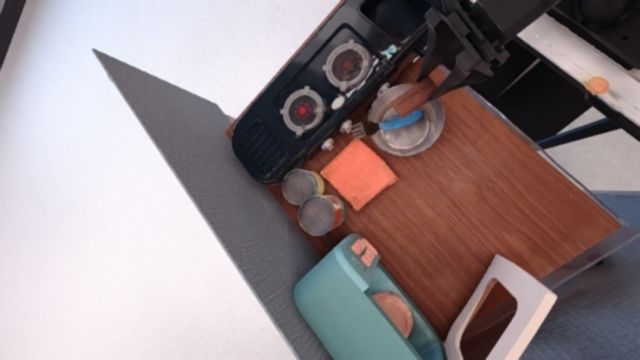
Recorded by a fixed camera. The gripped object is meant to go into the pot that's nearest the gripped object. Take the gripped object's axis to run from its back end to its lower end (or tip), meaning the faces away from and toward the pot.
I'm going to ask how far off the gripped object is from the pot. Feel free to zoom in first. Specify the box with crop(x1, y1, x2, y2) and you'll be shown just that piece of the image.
crop(350, 30, 540, 220)
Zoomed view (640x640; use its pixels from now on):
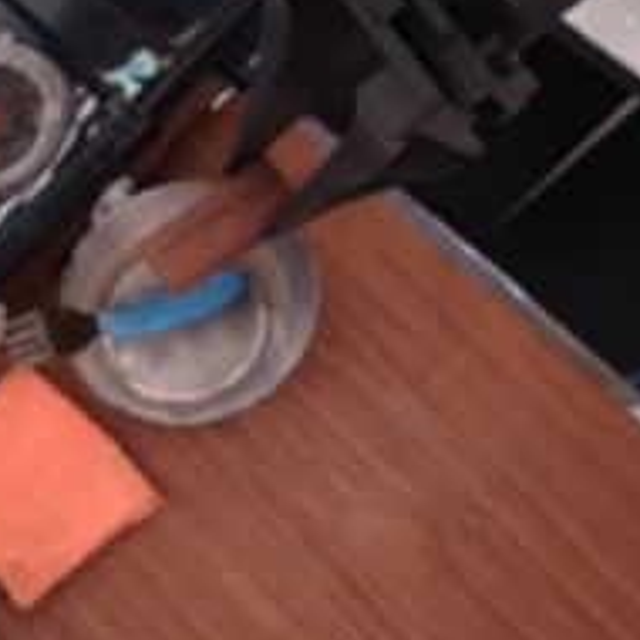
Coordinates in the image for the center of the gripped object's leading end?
[217, 229]
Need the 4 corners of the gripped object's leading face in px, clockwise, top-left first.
[133, 244], [262, 156], [306, 214], [173, 301]
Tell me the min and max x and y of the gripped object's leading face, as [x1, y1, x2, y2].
[133, 156, 306, 301]
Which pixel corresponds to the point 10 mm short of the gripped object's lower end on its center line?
[218, 221]
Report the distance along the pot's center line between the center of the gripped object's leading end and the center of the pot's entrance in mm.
Hard to tell from nearly end-on: about 6 to 51 mm. A look from the side would settle it.
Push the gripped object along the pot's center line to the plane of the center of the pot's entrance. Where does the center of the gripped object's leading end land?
[216, 239]
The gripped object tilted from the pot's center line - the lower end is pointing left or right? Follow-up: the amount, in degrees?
right, 0.5 deg
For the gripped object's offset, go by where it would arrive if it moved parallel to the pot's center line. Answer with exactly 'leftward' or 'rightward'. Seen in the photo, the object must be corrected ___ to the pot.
leftward
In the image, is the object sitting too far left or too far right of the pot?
Right
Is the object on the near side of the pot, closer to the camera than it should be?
No
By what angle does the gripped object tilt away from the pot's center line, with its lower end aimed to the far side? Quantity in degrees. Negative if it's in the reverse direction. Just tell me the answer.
-1.4
